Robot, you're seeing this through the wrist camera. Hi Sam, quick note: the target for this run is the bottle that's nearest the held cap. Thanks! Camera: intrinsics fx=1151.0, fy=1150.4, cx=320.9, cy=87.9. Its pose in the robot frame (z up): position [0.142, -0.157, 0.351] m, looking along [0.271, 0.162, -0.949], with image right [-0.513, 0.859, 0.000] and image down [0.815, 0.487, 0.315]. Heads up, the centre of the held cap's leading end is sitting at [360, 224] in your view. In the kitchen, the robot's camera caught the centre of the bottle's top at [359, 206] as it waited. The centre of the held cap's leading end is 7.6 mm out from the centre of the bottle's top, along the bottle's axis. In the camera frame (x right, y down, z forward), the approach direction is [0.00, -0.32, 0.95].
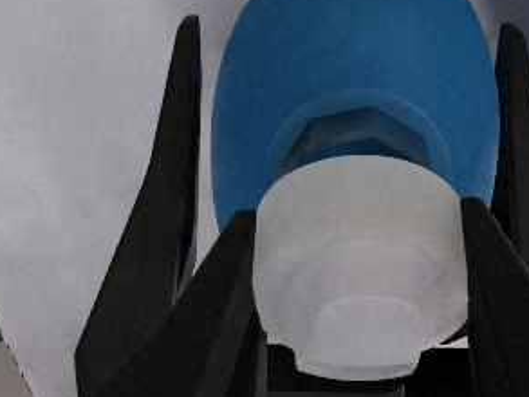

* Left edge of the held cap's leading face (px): [255, 228]
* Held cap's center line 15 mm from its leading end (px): [362, 308]
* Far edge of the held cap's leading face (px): [366, 285]
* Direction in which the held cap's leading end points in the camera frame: [0.01, -0.71, 0.70]
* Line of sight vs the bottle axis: 24°
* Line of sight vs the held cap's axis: 52°
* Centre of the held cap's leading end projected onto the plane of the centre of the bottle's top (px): [358, 203]
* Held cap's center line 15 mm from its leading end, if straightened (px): [363, 270]
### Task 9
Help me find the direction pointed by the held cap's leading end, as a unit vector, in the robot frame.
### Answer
[-0.39, -0.23, -0.89]
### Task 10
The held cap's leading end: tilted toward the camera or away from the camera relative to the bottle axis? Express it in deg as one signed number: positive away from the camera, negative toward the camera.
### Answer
-27
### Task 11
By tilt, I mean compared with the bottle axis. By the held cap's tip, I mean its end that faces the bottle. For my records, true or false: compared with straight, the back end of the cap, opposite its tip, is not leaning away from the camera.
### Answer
False
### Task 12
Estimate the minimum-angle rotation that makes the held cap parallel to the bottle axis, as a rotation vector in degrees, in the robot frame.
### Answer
[14, -23, 0]
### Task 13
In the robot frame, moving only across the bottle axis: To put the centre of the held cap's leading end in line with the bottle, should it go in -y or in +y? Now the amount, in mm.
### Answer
+y, 0.3 mm
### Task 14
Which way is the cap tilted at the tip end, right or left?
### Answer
Right
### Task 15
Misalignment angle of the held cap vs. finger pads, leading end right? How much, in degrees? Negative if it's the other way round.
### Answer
0
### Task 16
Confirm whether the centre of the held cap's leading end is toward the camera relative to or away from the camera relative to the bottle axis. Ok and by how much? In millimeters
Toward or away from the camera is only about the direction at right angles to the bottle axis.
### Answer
Toward, 0.4 mm
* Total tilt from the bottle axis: 27°
